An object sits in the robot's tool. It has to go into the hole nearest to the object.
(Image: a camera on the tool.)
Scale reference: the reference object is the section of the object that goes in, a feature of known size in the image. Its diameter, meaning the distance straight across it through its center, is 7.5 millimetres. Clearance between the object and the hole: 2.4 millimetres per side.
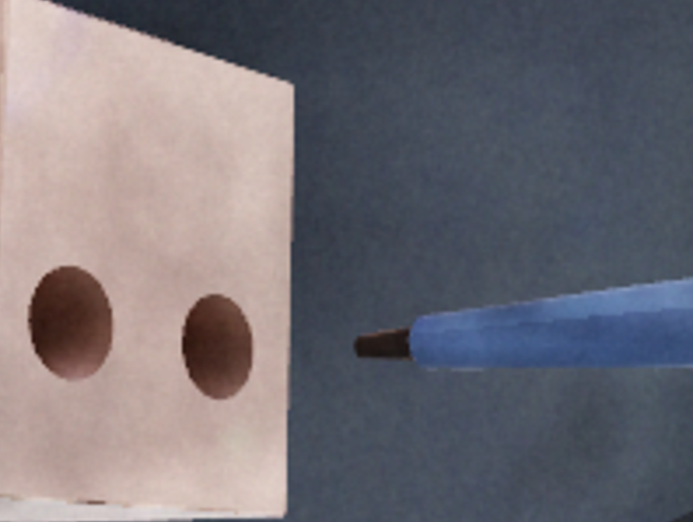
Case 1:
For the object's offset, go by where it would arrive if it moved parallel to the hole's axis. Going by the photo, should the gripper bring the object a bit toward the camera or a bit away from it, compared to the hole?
A bit toward the camera, 2 mm.

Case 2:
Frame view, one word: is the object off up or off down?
down
